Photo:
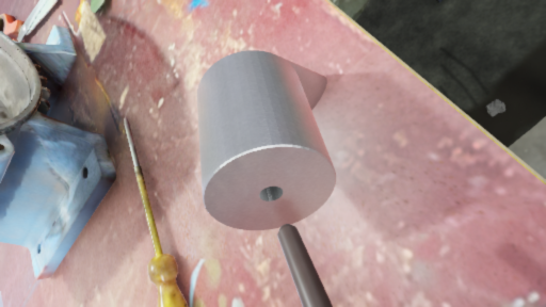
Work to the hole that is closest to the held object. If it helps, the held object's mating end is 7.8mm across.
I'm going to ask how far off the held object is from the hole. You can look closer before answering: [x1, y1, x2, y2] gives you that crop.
[190, 107, 390, 307]
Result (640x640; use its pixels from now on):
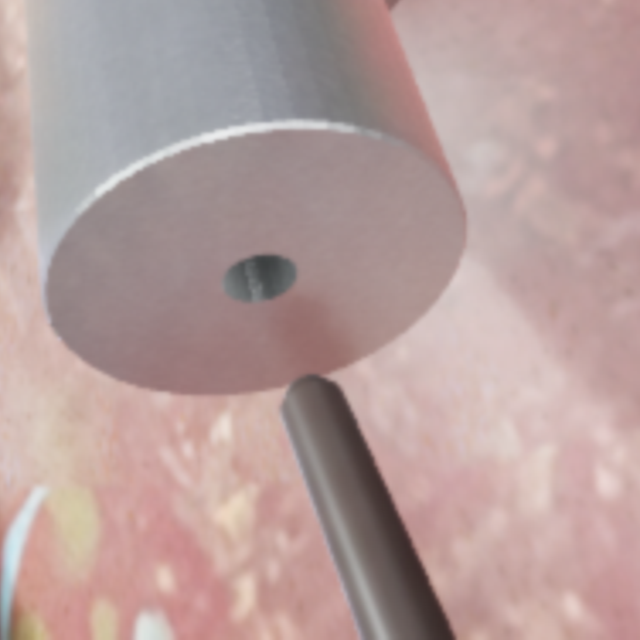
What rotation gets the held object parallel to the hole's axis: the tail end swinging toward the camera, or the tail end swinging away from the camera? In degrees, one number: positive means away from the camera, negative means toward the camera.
2
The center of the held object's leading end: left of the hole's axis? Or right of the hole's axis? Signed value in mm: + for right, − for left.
2
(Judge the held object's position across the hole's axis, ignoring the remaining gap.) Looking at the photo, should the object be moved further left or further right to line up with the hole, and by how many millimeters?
Further left, 2 mm
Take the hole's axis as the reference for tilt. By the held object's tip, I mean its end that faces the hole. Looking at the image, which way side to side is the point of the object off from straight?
Left
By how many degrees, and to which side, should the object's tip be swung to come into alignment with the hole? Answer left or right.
8 degrees, right
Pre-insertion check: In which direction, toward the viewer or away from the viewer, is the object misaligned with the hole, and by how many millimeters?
Toward the viewer, 5 mm
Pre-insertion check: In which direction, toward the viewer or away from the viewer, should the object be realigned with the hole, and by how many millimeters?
Away from the viewer, 5 mm
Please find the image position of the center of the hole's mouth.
(259, 278)
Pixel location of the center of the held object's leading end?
(305, 386)
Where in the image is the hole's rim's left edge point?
(222, 287)
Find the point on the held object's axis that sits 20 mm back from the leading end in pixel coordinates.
(378, 566)
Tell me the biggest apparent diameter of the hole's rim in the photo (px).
76 px
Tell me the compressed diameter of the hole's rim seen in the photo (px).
45 px
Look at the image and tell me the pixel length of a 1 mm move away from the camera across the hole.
5.2
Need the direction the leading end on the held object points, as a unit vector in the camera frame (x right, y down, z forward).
[-0.30, -0.65, 0.69]
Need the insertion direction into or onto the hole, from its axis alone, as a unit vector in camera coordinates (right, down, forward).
[-0.18, -0.71, 0.68]
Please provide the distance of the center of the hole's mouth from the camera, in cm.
13.2 cm
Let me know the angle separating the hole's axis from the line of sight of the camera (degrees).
54°
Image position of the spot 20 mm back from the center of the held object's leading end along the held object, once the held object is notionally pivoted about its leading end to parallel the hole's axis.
(350, 579)
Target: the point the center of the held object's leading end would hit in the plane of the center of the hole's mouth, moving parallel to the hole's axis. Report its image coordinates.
(273, 249)
